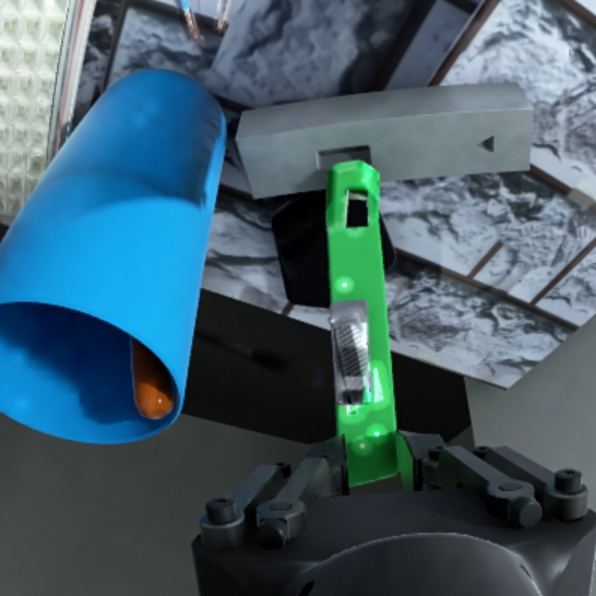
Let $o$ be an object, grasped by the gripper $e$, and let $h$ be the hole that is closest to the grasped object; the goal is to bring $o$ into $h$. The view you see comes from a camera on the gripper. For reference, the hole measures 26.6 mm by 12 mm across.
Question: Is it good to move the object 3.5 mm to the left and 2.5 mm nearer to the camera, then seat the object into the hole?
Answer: No. Tilt the object's rear end 23° nearer to the camera, pivoting on its leading end. Turn it 6° anticlockwise, as seen from its rear end. Then make that move, and guide it straight in.
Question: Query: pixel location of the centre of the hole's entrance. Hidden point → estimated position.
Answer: (343, 158)
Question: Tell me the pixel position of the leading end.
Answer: (351, 164)
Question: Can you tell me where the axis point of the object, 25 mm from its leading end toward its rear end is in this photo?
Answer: (353, 209)
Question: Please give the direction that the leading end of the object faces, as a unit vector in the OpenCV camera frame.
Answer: [-0.02, -0.97, 0.24]
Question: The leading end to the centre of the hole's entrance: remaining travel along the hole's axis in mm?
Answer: 2.6 mm
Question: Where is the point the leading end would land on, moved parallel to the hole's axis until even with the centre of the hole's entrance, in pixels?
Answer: (351, 161)
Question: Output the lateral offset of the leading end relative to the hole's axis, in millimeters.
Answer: 4.3
